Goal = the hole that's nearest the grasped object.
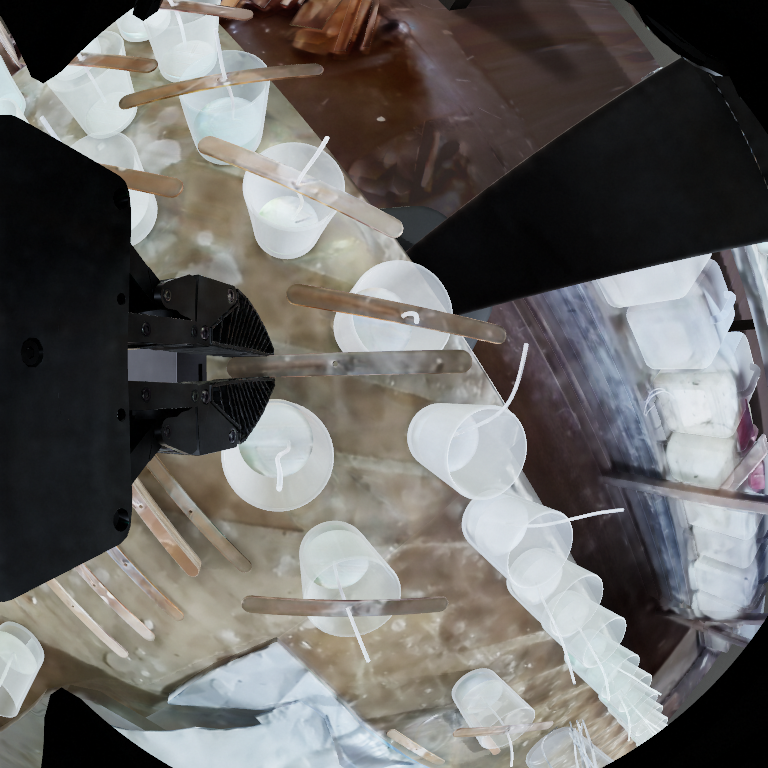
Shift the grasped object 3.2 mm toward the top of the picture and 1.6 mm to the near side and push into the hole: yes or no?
No. That move goes the wrong way. Tilt the grasped object's tail end 7° to the near side, pivoting on its leading end. Shift the grasped object 3.2 mm toward the bottom of the picture and 1.6 mm to the near side. Then slide it straight in.
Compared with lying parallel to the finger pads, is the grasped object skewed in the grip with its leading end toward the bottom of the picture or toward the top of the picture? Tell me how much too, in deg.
0°
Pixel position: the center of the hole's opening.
[200, 374]
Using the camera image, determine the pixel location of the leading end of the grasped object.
[227, 367]
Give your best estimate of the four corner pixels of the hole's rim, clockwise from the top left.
[198, 363], [202, 363], [202, 386], [198, 386]
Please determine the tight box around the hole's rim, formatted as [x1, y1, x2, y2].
[198, 363, 202, 386]
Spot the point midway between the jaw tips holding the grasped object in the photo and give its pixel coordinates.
[252, 367]
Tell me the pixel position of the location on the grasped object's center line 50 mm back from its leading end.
[321, 364]
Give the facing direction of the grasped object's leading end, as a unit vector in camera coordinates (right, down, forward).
[-0.99, 0.02, 0.10]
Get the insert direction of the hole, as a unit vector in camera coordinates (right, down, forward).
[-0.97, 0.00, 0.23]
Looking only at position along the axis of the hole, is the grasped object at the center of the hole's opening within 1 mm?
no
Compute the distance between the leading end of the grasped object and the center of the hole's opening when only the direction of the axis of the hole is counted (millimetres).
16.5 mm
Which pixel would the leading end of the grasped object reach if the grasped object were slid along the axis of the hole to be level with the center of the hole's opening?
[202, 368]
